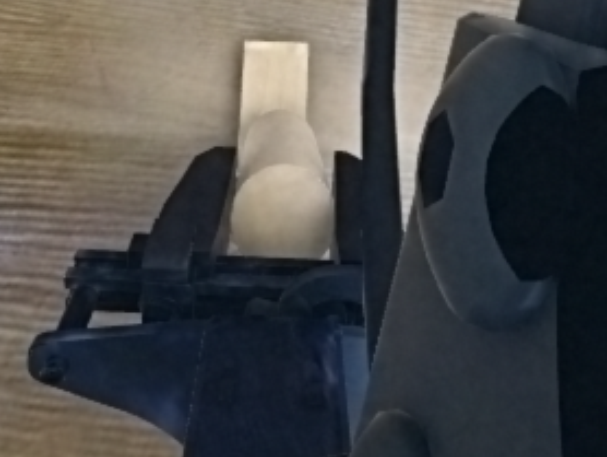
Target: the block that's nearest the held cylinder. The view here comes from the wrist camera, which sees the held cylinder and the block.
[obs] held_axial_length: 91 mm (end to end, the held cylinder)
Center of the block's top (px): [273, 108]

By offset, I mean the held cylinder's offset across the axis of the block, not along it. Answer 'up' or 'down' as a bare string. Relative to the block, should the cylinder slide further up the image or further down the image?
up
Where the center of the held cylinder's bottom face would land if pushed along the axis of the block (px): [278, 142]
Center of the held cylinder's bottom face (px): [280, 145]

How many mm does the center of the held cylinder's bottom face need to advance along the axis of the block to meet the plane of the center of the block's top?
Unclear from nearly end-on: probably 0 to 27 mm. A side view would help.
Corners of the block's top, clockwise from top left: [244, 39], [309, 42], [304, 179], [236, 178]

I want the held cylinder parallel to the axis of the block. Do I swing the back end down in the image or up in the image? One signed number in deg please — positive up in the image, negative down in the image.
+8

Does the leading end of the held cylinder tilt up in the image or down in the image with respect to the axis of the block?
Up

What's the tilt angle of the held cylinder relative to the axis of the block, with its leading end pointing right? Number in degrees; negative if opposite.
+4

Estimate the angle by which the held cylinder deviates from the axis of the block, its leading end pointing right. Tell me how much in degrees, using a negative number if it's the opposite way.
+4
